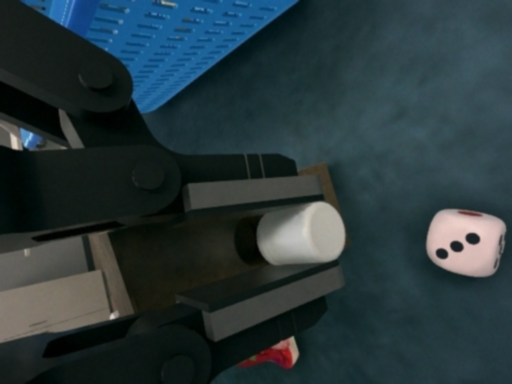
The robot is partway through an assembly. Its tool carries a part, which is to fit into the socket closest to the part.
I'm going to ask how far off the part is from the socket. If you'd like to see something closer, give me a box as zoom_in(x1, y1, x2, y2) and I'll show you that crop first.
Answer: zoom_in(180, 150, 360, 330)
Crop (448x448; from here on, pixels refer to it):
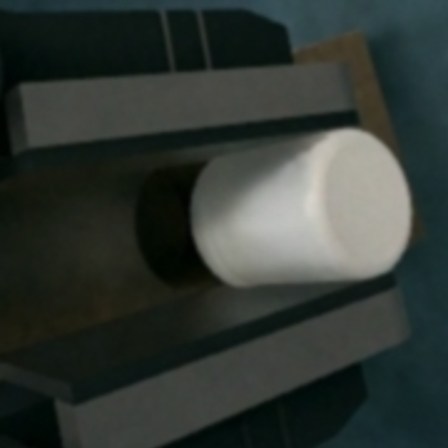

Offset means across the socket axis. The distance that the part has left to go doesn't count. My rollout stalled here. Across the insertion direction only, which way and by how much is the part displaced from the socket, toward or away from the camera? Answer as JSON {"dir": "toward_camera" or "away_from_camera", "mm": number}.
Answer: {"dir": "toward_camera", "mm": 3.5}

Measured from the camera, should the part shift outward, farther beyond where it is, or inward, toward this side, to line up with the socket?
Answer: Outward

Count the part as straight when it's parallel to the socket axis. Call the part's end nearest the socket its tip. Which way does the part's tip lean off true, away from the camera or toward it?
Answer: Away

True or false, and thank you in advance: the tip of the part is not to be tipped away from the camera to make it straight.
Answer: True

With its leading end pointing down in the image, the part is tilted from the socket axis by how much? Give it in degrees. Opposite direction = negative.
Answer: 1

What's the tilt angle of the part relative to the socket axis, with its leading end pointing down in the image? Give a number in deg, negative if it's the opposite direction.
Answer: 1

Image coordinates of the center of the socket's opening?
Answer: [188, 222]

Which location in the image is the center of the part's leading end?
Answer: [245, 217]

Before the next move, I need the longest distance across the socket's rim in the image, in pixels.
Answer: 134

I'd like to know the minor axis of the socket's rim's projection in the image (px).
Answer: 101

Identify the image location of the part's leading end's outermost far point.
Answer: [295, 212]

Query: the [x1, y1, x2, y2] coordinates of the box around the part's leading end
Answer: [189, 149, 296, 288]

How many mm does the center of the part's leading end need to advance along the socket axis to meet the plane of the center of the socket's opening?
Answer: 14.8 mm

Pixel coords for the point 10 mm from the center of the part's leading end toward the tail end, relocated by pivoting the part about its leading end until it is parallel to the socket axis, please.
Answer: [310, 211]

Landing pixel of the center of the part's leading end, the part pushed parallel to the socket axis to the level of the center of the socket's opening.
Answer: [168, 225]
